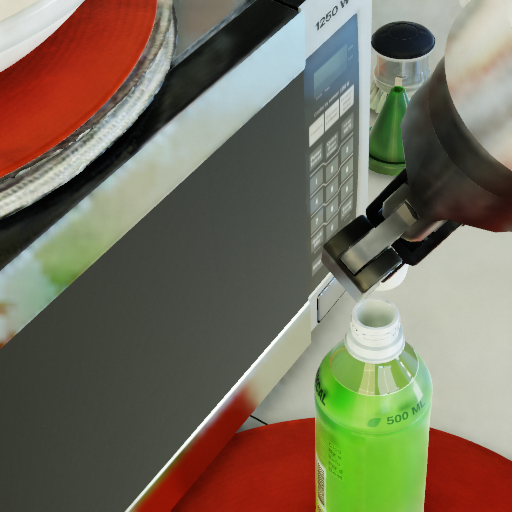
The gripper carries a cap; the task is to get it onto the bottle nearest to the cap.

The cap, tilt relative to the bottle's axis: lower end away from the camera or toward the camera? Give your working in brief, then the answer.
Lower end at (376, 267)
10 mm back along its center line: (380, 256)
If it were straight, that would be at (377, 253)
The difference has a component of 2.5 px toward the camera
At about 1.32 px/mm, that's 2.5 / 1.32 = 1.9 mm
Its top leans asin(1.9 / 10) = 11° that way, so its lower end points away from the camera
Final answer: Away

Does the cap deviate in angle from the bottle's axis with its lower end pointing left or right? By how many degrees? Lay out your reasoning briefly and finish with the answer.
Lower end at (376, 267)
10 mm back along its center line: (380, 256)
If it were straight, that would be at (377, 253)
The difference has a component of 2.9 px right
At about 1.99 px/mm, that's 2.9 / 1.99 = 1.5 mm
Its top leans asin(1.5 / 10) = 9° that way, so its lower end points left
Final answer: 9° left
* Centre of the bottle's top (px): (375, 313)
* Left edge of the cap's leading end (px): (347, 264)
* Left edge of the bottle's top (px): (351, 312)
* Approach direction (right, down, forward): [0.04, 0.75, 0.66]
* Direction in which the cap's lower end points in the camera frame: [-0.09, 0.59, 0.80]
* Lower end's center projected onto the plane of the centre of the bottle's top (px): (375, 313)
